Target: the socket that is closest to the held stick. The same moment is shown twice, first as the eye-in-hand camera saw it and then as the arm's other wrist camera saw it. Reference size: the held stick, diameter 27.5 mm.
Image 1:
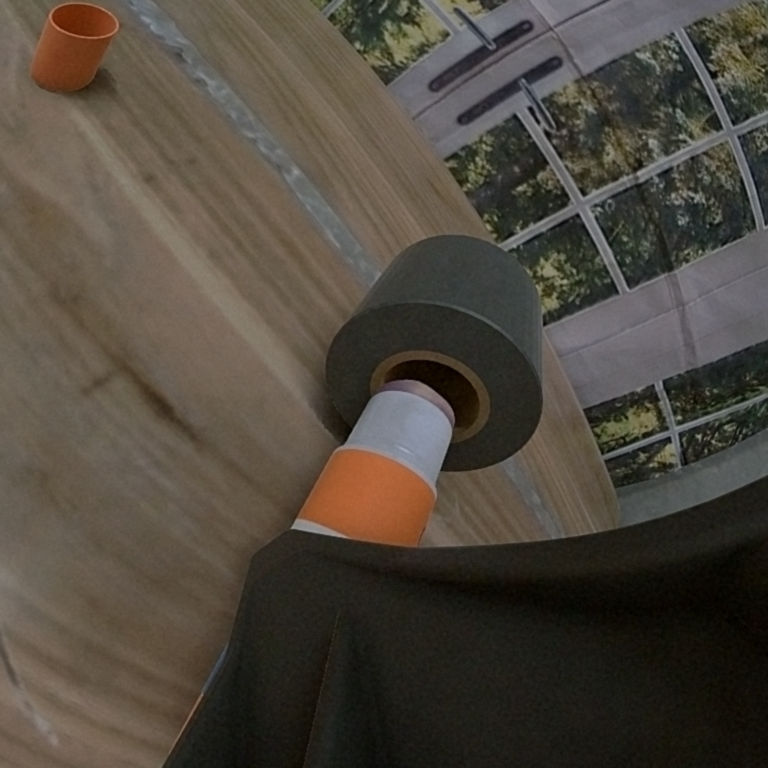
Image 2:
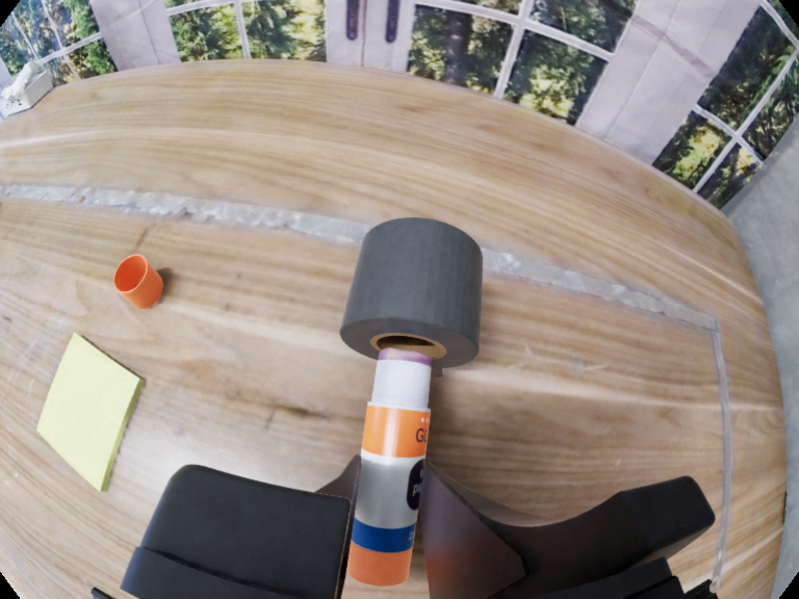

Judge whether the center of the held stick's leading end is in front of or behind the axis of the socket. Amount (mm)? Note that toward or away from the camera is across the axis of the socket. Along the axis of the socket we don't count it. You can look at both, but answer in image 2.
3.7 mm behind
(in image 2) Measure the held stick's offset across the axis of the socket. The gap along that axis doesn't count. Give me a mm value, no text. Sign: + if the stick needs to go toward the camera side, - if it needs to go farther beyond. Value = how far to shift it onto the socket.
3.7
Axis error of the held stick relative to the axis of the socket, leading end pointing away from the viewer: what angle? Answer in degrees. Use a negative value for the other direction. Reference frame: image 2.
-8
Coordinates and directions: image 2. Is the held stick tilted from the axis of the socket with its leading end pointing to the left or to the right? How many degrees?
2° left
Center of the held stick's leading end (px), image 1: (415, 406)
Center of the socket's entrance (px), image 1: (428, 401)
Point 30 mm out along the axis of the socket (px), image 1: (397, 490)
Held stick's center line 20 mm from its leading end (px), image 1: (389, 465)
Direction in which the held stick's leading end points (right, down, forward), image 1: [0.37, -0.70, 0.61]
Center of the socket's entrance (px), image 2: (408, 348)
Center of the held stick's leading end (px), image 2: (405, 352)
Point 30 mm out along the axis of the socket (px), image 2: (397, 415)
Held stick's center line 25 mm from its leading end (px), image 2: (398, 407)
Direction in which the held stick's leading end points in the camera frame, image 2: [0.12, -0.93, 0.34]
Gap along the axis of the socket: 1.0 mm
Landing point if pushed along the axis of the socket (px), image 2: (405, 350)
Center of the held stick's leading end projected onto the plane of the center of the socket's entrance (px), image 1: (416, 404)
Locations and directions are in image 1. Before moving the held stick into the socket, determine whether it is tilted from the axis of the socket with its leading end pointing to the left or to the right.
Right
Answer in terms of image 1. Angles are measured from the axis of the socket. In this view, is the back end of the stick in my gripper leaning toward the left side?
Yes
